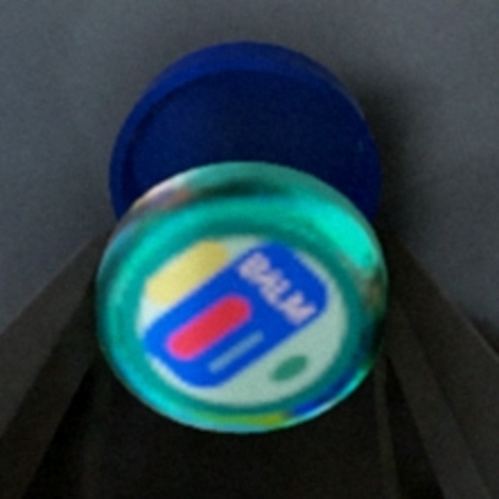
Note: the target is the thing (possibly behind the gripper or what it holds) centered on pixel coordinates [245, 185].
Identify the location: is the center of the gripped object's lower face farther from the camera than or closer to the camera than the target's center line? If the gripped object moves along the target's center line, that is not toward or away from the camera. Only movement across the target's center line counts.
Farther
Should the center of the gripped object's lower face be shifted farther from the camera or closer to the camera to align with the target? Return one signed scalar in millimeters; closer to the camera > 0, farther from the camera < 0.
+13
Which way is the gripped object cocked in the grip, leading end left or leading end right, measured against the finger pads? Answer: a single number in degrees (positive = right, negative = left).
0
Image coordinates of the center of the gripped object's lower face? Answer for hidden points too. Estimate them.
[243, 287]
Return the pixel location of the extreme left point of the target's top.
[106, 178]
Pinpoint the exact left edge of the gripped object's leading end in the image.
[100, 282]
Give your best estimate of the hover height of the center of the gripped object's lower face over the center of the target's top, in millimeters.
4
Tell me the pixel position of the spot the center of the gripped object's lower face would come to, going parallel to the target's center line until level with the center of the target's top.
[244, 270]
